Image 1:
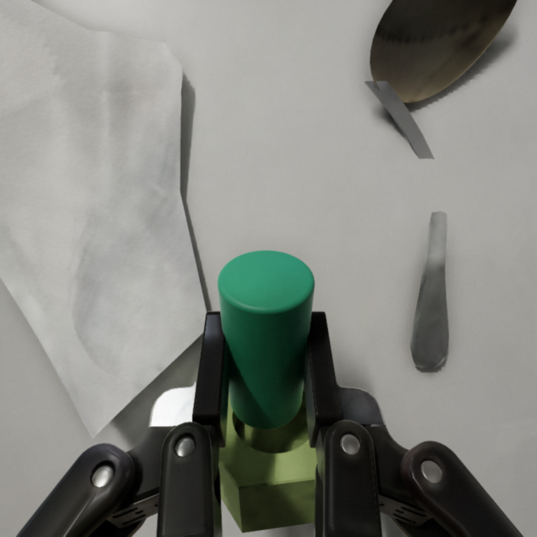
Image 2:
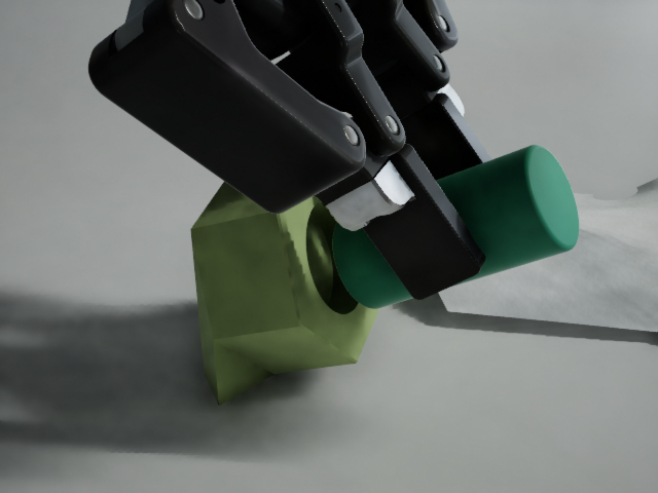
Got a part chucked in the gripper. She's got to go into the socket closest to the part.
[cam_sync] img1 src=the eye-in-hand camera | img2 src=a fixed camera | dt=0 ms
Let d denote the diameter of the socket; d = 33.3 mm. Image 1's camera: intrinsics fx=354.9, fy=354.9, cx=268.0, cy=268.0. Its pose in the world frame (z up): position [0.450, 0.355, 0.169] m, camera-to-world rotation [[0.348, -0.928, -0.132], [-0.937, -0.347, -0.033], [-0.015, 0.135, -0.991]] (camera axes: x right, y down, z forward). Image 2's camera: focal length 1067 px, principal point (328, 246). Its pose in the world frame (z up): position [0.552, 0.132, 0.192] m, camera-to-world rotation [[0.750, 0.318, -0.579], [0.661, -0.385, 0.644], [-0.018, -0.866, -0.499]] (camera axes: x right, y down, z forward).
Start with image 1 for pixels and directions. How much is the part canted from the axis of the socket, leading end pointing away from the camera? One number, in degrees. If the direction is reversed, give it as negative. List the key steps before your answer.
Leading end at (265, 396)
50 mm back along its center line: (266, 304)
If it were straight, that would be at (264, 290)
The difference has a component of 12.8 px toward the camera
At about 1.74 px/mm, that's 12.8 / 1.74 = 7.4 mm
Its tail end leans asin(7.4 / 50) = 9° that way, so its leading end points away from the camera
Final answer: 9
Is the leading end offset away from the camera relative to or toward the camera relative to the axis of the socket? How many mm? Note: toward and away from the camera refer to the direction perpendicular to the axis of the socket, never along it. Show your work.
Image 1: leading end at (265, 396), socket at (274, 413)
Image 2: leading end at (360, 261), socket at (336, 256)
Let g be the gap along the axis, d the offset away from image 1's camera, and s the offset to the right in image 1
s ≈ -3.4 mm
In image 1 it looks 6.5 mm out along the axis: 0.62 g + 0.78 d + 0.01 s = 6.5
In image 2 it looks 6.6 mm out along the axis: 0.88 g + 0.2 d - 0.43 s = 6.6
Solving: g = 4.8 mm, d = 4.6 mm
Final answer: away, 4.6 mm
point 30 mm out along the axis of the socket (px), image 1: (274, 356)
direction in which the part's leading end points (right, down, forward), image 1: [-0.01, 0.79, 0.61]
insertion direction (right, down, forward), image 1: [0.01, 0.87, 0.49]
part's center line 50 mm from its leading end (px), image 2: (515, 209)
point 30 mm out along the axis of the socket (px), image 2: (432, 238)
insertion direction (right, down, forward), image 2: [-0.86, 0.17, 0.48]
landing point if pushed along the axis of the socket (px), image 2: (346, 264)
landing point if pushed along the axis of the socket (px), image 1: (265, 404)
